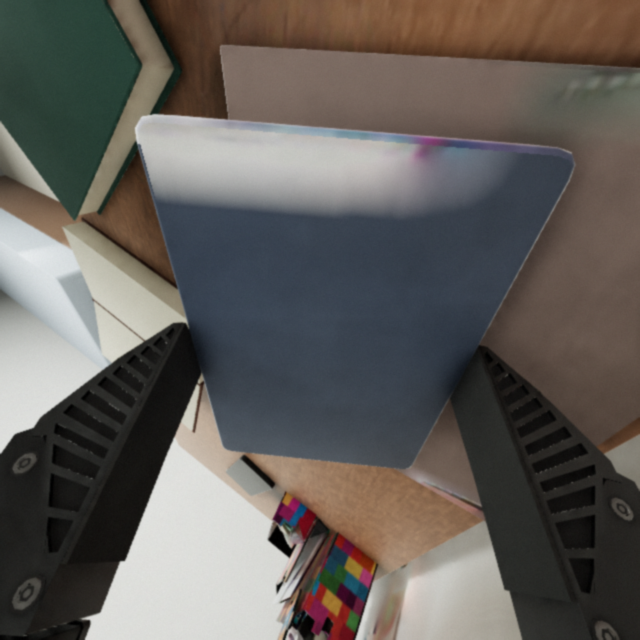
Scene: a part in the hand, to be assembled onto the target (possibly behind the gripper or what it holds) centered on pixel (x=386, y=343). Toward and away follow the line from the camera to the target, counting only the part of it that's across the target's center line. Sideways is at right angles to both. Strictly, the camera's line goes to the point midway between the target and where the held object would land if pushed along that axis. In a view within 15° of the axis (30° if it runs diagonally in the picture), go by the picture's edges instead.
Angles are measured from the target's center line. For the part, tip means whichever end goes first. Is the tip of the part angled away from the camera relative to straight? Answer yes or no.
yes

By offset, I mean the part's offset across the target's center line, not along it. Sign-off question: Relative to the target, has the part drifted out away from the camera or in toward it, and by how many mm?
In toward the camera, 16.8 mm

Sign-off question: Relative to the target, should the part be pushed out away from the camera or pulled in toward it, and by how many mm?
Out away from the camera, 16.8 mm

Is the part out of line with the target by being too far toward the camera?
Yes

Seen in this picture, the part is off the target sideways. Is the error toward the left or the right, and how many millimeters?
Toward the left, 22.5 mm

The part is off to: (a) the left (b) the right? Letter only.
a

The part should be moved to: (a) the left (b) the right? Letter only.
b

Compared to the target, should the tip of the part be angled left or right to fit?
Right.
